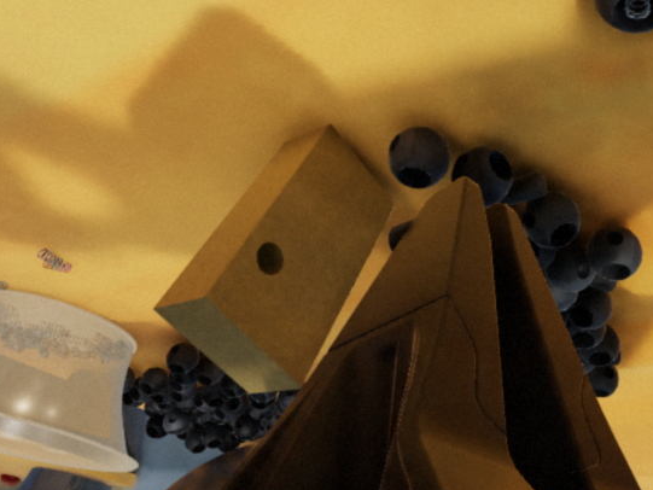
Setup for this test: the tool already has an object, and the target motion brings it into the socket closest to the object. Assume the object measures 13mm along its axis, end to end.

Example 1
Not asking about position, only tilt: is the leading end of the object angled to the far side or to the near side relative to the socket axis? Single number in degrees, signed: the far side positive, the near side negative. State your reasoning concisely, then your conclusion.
Leading end at [399, 243]
10 mm back along its center line: [437, 229]
If it were straight, that would be at [437, 234]
The difference has a component of 1.9 px to the far side
At about 2.85 px/mm, that's 1.9 / 2.85 = 0.7 mm
Its back end leans asin(0.7 / 10) = 4° that way, so its leading end points to the near side
So: -4
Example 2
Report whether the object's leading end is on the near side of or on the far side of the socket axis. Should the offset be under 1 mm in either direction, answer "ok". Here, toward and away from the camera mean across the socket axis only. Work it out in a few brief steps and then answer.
Leading end at [399, 243], socket at [270, 258]
Gap along the axis ≈ 44.1 mm
Pushed straight in, it lands at [261, 276]
Its miss has a component of 12.1 px to the near side
Scale that way ≈ 3.25 px/mm
Offset = 12.1 / 3.25 = 3.7 mm
So: near side
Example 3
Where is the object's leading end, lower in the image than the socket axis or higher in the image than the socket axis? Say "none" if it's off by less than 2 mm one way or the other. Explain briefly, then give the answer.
Leading end at [399, 243], socket at [270, 258]
Gap along the axis ≈ 44.1 mm
Pushed straight in, it lands at [261, 276]
Its miss has a component of 15.4 px toward the bottom of the picture
Scale that way ≈ 4.03 px/mm
Offset = 15.4 / 4.03 = 3.8 mm
So: lower
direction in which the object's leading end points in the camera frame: [-0.82, 0.34, 0.46]
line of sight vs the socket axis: 40 deg
